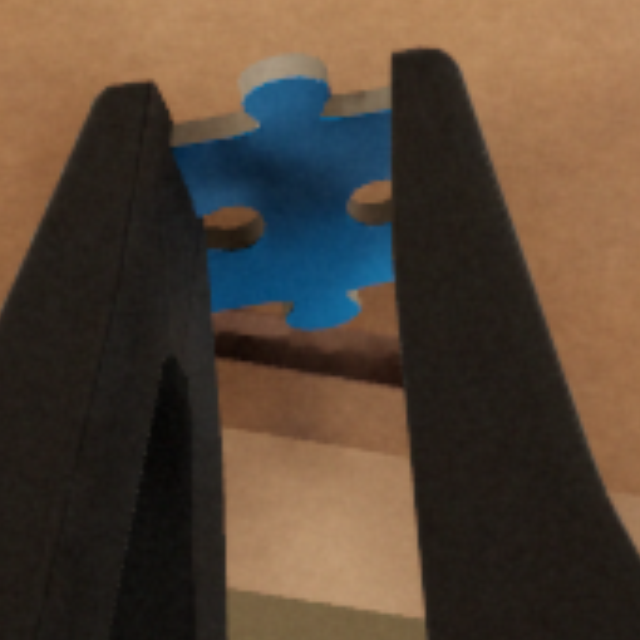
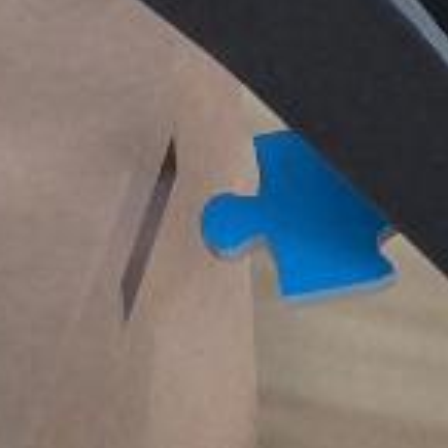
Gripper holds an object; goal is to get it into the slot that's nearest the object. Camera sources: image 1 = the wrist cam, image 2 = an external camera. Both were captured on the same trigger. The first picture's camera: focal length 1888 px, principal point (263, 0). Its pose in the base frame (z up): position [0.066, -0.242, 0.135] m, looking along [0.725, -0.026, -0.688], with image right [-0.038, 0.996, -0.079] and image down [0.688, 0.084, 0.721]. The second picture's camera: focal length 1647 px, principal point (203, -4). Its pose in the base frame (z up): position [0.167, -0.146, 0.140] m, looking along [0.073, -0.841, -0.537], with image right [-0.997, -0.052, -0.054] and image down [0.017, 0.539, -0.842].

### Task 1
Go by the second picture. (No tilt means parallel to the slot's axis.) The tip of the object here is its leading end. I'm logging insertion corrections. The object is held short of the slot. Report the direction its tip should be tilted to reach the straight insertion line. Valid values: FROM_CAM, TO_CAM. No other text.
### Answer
FROM_CAM

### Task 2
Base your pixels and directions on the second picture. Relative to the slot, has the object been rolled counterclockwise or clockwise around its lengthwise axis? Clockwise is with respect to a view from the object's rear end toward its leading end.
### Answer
counterclockwise

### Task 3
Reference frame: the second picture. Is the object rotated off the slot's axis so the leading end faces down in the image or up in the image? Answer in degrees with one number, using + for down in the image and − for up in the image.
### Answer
15.5

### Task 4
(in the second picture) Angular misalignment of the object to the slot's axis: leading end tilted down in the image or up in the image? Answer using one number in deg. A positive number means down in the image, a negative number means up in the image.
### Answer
15.5

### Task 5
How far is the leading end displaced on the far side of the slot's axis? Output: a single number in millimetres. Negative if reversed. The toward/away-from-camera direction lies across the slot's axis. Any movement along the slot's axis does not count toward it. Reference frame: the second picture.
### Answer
-0.2

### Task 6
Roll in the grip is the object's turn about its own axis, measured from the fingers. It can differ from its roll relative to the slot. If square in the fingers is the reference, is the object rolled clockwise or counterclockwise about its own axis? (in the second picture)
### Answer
counterclockwise

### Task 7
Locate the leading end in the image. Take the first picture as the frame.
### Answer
(323, 317)

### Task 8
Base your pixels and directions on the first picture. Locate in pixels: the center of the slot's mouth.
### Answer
(307, 347)

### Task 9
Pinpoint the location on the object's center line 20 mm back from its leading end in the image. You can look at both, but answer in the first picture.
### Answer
(297, 161)

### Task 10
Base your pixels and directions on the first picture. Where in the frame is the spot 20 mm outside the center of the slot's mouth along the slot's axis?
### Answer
(370, 178)

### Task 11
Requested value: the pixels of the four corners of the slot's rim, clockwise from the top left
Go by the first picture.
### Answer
(189, 303), (426, 343), (425, 392), (183, 351)

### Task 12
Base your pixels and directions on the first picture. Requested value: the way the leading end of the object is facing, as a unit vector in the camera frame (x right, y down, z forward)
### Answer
[0.10, 0.61, 0.79]

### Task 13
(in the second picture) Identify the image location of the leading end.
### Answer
(201, 232)

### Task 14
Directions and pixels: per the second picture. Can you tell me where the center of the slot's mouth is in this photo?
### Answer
(150, 224)

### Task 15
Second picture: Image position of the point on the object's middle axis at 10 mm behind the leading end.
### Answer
(334, 207)

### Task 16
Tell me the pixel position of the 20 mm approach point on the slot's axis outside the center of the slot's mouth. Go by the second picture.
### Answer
(420, 248)

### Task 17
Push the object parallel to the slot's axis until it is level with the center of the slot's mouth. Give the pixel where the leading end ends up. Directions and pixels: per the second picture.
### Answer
(149, 227)

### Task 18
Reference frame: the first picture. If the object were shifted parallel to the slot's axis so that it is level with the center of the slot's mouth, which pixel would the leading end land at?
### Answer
(311, 347)

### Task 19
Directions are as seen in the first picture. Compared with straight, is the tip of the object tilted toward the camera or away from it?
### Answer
The tip is tilted 10.4° away from the camera.
